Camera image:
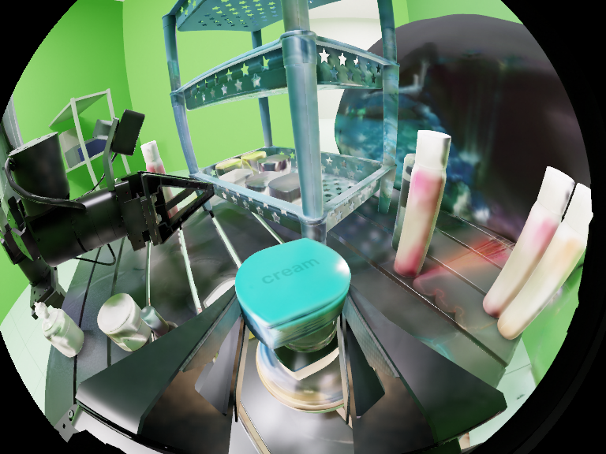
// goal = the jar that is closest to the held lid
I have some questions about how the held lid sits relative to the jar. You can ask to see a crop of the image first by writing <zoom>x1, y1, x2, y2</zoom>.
<zoom>200, 220, 380, 400</zoom>
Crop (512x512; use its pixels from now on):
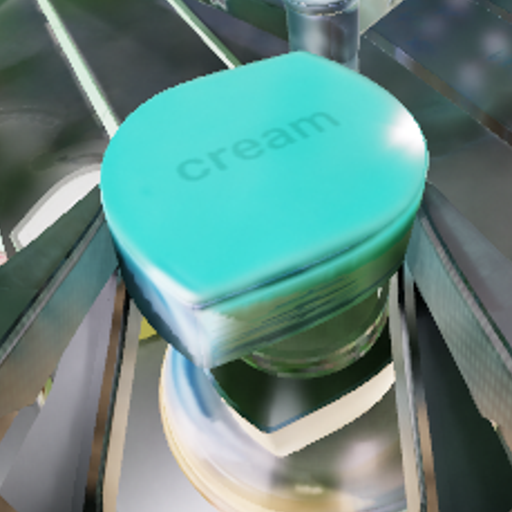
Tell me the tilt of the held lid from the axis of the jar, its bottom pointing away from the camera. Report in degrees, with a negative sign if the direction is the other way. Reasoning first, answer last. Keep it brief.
Bottom at (265, 215)
10 mm back along its center line: (264, 169)
If it were straight, that would be at (258, 175)
The difference has a component of 5.8 px away from the camera
At about 4.83 px/mm, that's 5.8 / 4.83 = 1.2 mm
Its top leans asin(1.2 / 10) = 7° that way, so its bottom points towards the camera
Final answer: -7
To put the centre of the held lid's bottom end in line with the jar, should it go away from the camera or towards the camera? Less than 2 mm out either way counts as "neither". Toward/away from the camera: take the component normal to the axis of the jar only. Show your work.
Bottom at (265, 215), jar at (298, 277)
Gap along the axis ≈ 24.6 mm
Pushed straight on, it lands at (279, 291)
Its miss has a component of 11.4 px towards the camera
Scale that way ≈ 4.29 px/mm
Offset = 11.4 / 4.29 = 2.7 mm
Final answer: Away
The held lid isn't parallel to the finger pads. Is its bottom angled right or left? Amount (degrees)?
Right, 1°
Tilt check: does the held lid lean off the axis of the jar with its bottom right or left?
Left
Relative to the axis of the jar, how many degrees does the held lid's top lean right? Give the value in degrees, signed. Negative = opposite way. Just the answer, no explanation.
+6
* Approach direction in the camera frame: [0.08, 0.82, 0.56]
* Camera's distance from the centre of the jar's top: 12.5 cm
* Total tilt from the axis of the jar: 9°
